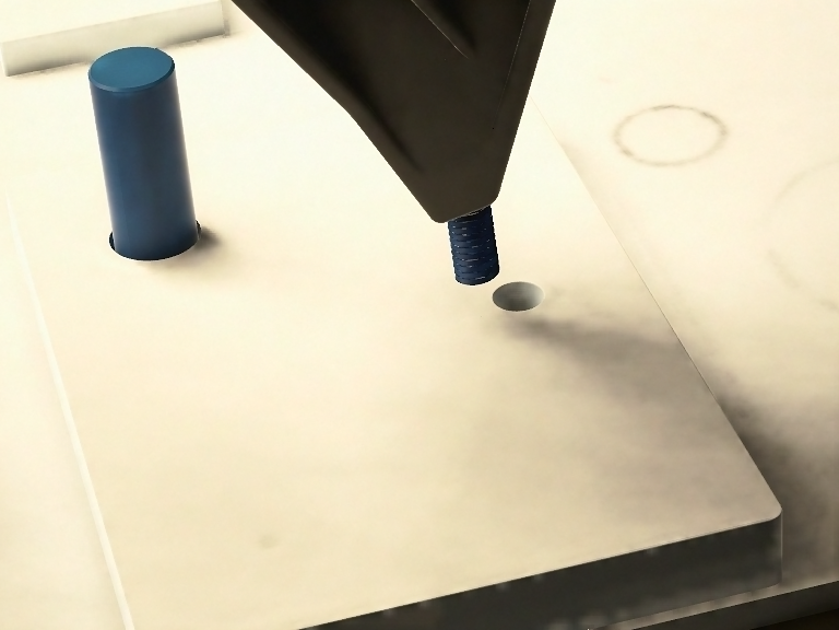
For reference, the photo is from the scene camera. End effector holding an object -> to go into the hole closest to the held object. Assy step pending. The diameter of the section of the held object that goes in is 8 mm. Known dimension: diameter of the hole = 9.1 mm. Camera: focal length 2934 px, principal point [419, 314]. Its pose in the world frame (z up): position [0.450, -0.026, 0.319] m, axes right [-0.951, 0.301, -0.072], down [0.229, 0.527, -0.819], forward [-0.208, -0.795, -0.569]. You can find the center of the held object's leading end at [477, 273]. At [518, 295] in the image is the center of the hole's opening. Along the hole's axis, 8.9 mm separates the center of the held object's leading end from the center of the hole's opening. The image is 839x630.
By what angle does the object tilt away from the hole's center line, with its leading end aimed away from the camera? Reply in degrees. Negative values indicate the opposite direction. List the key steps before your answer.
If it were straight, the object would be seen about 56° from end-on
It's seen about 58° from end-on
Its top leans 58 - 56 = 2° further from the camera, so its leading end points nearer to the camera
Answer: -2
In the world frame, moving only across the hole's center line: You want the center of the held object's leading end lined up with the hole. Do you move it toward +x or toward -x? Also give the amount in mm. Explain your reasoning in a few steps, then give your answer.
Move to the right ≈ 7.0 mm, along [-0.96, 0.29, 0.00]
Move further from the camera ≈ 5.1 mm, along [-0.29, -0.96, 0.00]
x: 7.0 × -0.96 + 5.1 × -0.29 = -8.2 mm
Answer: -x, 8.2 mm
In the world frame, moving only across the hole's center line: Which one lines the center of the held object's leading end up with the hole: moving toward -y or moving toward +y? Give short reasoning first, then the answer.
Move to the right ≈ 7.0 mm, along [-0.96, 0.29, 0.00]
Move further from the camera ≈ 5.1 mm, along [-0.29, -0.96, 0.00]
y: 7.0 × 0.29 + 5.1 × -0.96 = -2.9 mm
Answer: -y
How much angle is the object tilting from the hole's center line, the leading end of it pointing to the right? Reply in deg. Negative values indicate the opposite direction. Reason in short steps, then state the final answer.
Leading end at [477, 273]
10 mm back along its center line: [470, 225]
If it were straight, that would be at [474, 226]
The difference has a component of 3.4 px to the left
At about 5.73 px/mm, that's 3.4 / 5.73 = 0.6 mm
Its top leans asin(0.6 / 10) = 3° that way, so its leading end points to the right
Answer: 3
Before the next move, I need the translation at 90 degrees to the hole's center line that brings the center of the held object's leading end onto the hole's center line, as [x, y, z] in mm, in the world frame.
[-8.1, -2.9, 0.0]
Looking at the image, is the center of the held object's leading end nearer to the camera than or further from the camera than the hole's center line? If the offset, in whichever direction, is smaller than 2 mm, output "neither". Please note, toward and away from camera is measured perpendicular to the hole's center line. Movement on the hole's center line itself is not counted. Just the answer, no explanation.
Nearer
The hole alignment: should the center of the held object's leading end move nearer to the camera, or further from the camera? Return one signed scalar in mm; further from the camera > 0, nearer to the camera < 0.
5.1
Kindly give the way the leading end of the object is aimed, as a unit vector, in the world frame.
[-0.05, 0.05, -1.00]
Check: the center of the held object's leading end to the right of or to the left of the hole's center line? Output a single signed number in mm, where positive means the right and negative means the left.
-7.0
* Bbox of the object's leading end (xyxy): [454, 261, 500, 286]
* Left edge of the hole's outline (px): [492, 297]
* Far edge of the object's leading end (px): [476, 261]
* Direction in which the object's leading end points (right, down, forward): [0.13, 0.83, 0.54]
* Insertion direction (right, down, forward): [0.07, 0.82, 0.57]
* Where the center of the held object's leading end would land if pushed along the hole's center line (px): [480, 314]
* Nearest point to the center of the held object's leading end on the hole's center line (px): [515, 254]
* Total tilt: 4 deg
